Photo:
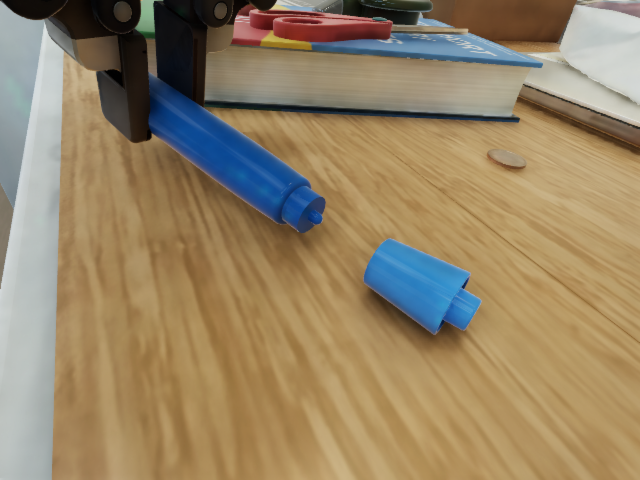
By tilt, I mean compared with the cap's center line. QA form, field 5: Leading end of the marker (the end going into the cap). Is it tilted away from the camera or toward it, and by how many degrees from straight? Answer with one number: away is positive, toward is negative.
2.9°

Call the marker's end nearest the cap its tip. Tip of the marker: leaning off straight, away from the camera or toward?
Away

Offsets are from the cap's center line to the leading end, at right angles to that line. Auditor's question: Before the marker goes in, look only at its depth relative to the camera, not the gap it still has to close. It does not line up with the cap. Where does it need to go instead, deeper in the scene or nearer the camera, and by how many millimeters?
Deeper in the scene, 3.1 mm

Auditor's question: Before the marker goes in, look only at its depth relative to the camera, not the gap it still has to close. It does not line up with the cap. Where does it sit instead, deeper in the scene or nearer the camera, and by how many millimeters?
Nearer the camera, 3.1 mm

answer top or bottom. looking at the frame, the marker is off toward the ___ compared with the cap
top

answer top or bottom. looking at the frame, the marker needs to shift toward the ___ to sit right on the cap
bottom

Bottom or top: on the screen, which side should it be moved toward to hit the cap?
bottom

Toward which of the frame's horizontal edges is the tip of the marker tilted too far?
Toward the bottom edge

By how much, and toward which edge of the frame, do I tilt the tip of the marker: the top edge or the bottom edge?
5.2° toward the top edge

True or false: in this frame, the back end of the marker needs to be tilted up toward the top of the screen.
False
